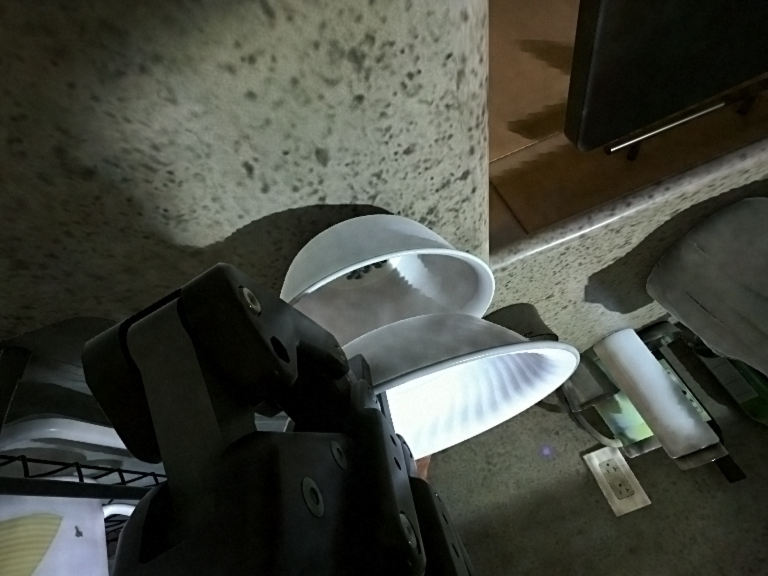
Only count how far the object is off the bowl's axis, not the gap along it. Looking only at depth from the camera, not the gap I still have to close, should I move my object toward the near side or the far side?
Toward the near side.
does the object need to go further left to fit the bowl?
yes
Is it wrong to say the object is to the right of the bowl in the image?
No
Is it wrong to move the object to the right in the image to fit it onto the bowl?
Yes
